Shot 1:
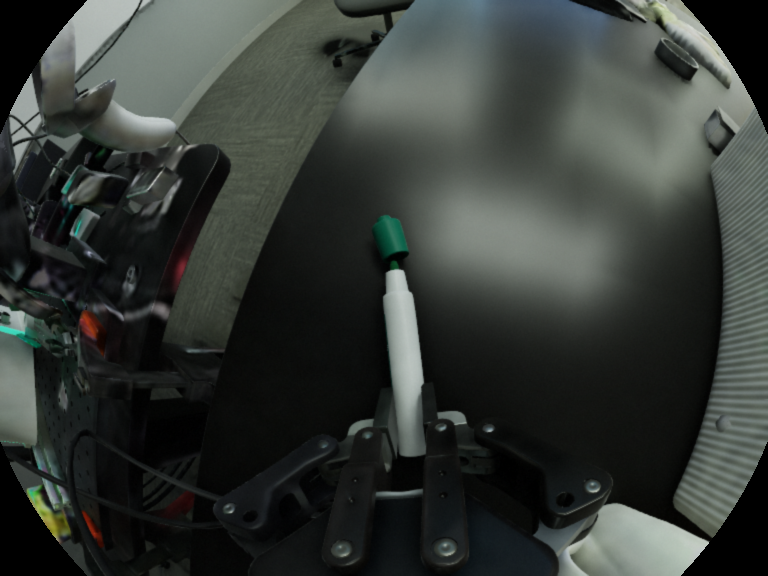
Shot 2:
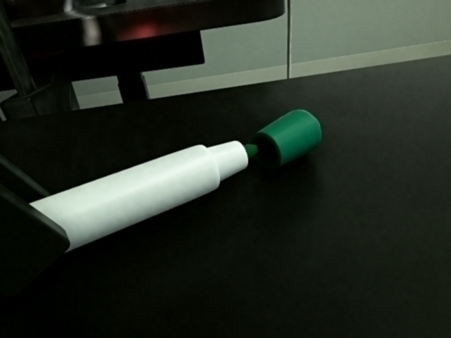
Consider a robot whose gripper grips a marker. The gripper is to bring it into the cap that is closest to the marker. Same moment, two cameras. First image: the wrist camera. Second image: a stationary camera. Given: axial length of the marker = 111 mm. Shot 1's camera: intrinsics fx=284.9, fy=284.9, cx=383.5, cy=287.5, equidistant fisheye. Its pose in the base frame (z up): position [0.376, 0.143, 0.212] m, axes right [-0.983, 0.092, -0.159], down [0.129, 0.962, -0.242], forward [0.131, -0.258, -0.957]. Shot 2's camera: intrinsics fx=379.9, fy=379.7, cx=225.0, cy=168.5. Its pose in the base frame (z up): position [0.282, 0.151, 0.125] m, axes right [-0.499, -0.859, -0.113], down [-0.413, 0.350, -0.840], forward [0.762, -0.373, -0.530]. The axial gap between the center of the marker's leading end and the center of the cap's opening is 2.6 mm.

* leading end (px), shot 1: (393, 261)
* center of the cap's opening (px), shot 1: (396, 257)
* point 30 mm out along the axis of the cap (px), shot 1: (410, 304)
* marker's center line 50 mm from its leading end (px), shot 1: (403, 345)
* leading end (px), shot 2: (255, 148)
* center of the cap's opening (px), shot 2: (265, 151)
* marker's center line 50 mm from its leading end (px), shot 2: (131, 196)
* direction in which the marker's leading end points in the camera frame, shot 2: [0.86, -0.34, 0.39]
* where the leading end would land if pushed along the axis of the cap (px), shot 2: (260, 145)
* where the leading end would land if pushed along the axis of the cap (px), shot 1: (392, 257)
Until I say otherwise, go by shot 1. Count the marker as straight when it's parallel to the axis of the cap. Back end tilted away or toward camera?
toward
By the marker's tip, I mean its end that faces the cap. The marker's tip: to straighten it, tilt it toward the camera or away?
Toward, by 2°.
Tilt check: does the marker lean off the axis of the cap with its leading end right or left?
right
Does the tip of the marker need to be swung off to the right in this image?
No.
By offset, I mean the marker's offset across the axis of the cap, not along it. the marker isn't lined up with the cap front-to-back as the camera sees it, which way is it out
forward, toward the camera
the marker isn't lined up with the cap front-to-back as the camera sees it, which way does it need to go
back, away from the camera
